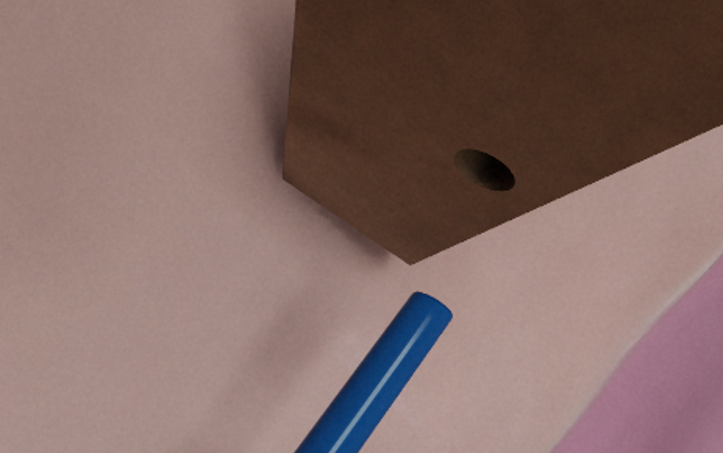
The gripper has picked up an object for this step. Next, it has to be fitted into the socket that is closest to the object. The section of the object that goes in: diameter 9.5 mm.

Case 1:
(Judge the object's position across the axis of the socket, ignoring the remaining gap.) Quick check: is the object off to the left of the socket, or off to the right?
It's off to the right.
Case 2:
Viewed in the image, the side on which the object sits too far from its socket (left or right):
Right
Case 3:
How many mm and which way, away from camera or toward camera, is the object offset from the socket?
7 mm away from the camera.
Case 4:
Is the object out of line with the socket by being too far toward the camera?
No
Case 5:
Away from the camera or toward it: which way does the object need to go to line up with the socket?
toward
